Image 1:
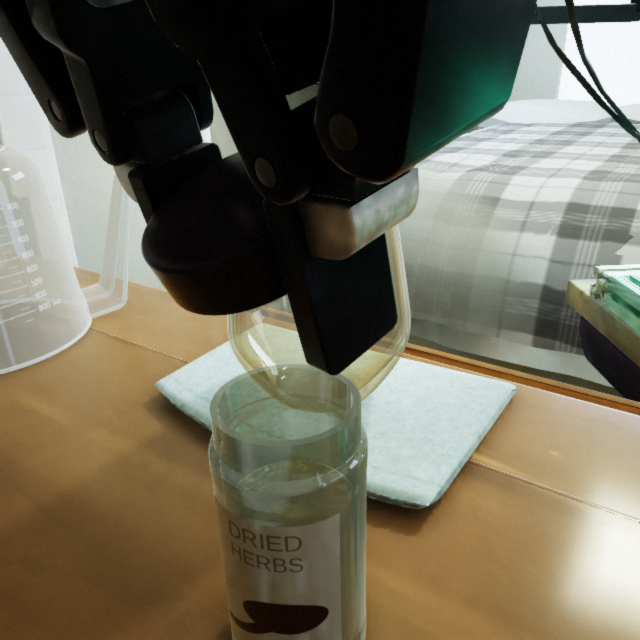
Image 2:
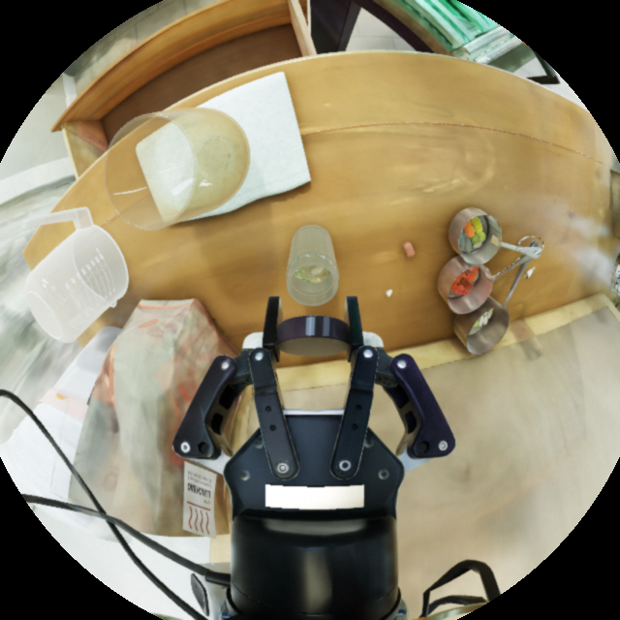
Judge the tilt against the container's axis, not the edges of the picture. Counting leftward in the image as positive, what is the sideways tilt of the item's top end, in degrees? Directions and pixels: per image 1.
22°
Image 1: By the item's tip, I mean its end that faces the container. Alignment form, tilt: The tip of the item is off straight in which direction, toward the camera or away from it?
The tip is off straight by 17° away from the camera.
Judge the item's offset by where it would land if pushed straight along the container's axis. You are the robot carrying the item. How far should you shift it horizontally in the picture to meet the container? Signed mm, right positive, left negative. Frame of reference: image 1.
+3.8 mm
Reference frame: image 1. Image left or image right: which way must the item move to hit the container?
Image right
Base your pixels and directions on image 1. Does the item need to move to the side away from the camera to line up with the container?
Yes
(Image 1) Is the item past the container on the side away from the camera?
No
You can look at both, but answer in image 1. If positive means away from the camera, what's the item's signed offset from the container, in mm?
-3.1 mm
